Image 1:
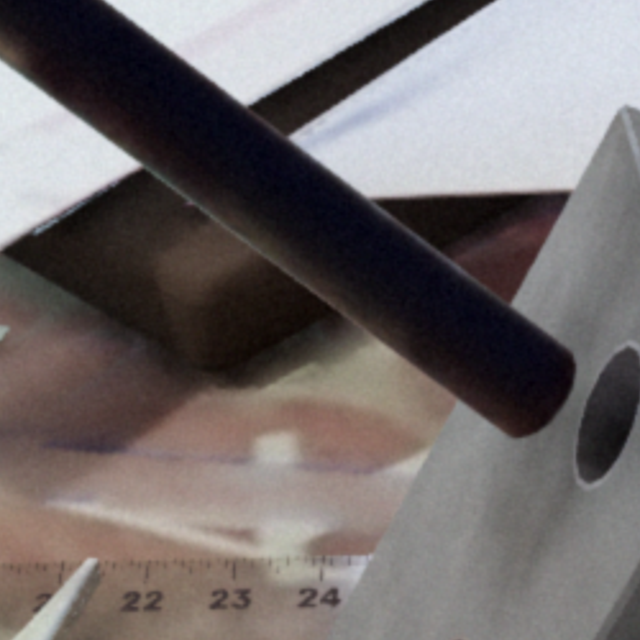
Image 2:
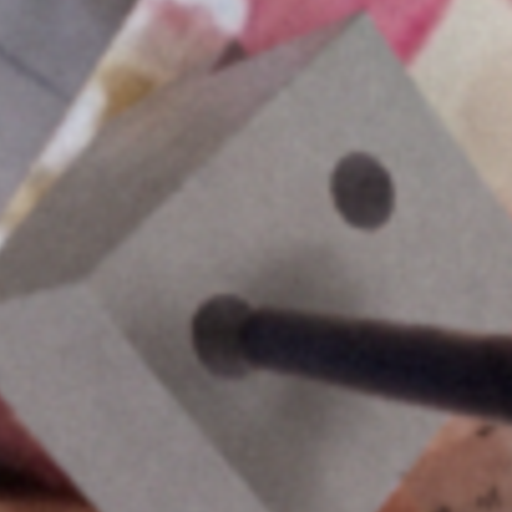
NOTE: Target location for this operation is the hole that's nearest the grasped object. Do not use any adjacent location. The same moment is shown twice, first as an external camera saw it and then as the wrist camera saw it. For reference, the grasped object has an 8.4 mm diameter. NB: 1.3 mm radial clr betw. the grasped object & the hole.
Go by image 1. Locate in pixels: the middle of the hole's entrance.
[608, 414]
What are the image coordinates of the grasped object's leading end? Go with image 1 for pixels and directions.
[542, 396]
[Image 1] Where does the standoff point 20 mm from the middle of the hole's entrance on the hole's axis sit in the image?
[374, 325]
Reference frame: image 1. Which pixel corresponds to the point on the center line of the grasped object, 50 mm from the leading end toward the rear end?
[53, 30]
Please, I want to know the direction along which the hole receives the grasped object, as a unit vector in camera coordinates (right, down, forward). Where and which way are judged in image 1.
[0.92, 0.37, 0.11]
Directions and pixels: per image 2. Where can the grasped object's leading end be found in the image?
[268, 338]
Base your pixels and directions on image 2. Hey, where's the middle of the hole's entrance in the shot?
[228, 336]
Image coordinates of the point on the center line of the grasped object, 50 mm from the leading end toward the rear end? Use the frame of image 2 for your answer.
[451, 371]
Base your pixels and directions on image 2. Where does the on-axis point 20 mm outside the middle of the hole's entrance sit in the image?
[322, 317]
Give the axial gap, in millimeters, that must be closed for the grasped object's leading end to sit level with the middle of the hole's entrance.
4.5 mm
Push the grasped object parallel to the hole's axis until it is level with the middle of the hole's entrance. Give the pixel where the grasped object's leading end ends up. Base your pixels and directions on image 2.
[248, 341]
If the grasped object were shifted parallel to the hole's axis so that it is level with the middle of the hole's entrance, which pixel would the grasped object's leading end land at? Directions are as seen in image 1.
[594, 415]
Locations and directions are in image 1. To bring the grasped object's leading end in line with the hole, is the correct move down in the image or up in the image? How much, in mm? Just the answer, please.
up, 0.5 mm
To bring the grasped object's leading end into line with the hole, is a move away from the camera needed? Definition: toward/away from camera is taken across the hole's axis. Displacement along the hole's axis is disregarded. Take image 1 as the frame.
no
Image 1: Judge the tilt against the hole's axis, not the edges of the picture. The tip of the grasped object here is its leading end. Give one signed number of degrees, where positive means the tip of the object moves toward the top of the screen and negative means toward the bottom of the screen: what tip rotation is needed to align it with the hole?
14
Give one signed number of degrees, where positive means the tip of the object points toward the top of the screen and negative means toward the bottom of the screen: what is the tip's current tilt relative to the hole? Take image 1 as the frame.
-14
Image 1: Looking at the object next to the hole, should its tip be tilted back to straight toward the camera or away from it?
Its tip should be tilted back toward the camera.
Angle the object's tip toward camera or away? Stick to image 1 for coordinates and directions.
toward
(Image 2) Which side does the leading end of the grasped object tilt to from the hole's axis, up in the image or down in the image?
up
